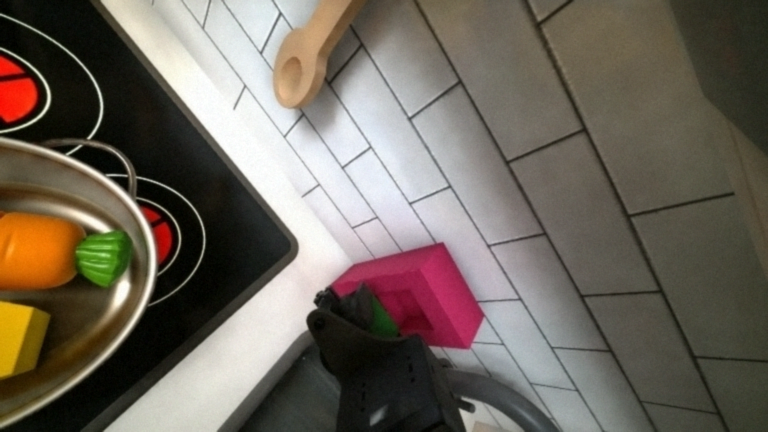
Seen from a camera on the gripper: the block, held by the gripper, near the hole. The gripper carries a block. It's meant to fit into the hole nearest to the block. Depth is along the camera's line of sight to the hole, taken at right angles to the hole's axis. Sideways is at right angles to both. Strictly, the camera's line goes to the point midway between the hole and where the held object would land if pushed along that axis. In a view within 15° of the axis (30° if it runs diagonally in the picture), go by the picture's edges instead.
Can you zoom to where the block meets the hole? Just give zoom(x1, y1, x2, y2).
zoom(280, 180, 470, 370)
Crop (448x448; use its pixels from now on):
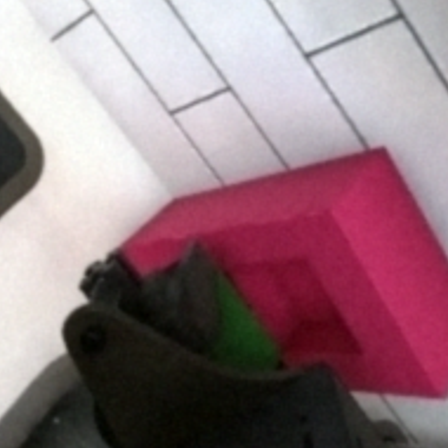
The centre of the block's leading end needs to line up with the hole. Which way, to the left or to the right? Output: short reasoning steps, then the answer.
Leading end at [203, 321], hole at [291, 307]
Gap along the axis ≈ 22.8 mm
Pushed straight in, it lands at [244, 274]
Its miss has a component of 57.0 px to the left
Scale that way ≈ 3.07 px/mm
Offset = 57.0 / 3.07 = 18.6 mm
Answer: right
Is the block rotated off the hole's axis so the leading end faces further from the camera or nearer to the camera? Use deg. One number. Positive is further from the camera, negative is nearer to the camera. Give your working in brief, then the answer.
Leading end at [203, 321]
10 mm back along its center line: [190, 346]
If it were straight, that would be at [183, 344]
The difference has a component of 2.8 px nearer to the camera
At about 1.48 px/mm, that's 2.8 / 1.48 = 1.9 mm
Its back end leans asin(1.9 / 10) = 11° that way, so its leading end points further from the camera
Answer: 11
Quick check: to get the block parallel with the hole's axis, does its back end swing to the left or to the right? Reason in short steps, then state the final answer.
Leading end at [203, 321]
10 mm back along its center line: [190, 346]
If it were straight, that would be at [183, 344]
The difference has a component of 6.8 px to the right
At about 3.35 px/mm, that's 6.8 / 3.35 = 2.0 mm
Its back end leans asin(2.0 / 10) = 12° that way, so its leading end points to the left
Answer: left
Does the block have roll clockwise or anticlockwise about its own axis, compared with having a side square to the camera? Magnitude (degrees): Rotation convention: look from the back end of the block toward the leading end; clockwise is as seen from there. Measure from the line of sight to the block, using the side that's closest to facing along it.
32° clockwise
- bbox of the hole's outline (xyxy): [224, 256, 365, 354]
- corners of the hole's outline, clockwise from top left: [224, 265], [305, 256], [365, 354], [278, 351]
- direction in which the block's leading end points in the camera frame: [0.34, -0.44, 0.83]
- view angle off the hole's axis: 57°
